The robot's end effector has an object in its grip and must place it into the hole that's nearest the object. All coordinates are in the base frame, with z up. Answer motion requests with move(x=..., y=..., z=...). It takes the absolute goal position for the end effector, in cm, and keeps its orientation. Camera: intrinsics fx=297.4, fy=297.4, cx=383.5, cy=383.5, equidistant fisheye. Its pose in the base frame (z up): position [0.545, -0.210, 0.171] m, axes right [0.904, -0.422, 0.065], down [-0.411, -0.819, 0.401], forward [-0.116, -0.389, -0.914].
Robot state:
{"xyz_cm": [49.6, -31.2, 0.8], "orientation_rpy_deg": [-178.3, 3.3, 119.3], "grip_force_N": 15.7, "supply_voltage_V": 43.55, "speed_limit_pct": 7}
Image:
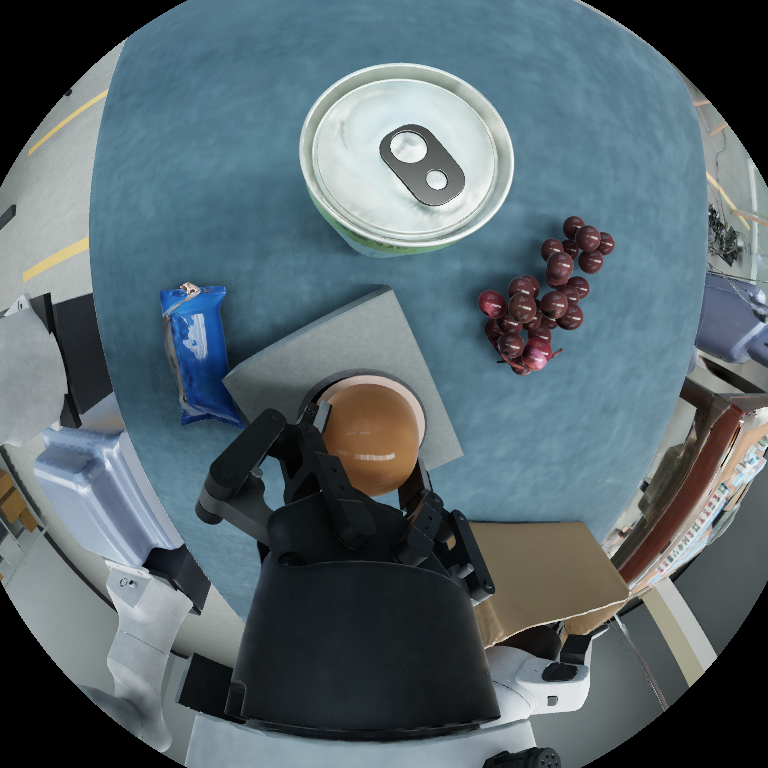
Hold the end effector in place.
move(x=49.6, y=-31.2, z=0.8)
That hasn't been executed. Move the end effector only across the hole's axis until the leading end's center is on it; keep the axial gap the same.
move(x=49.0, y=-31.4, z=0.8)
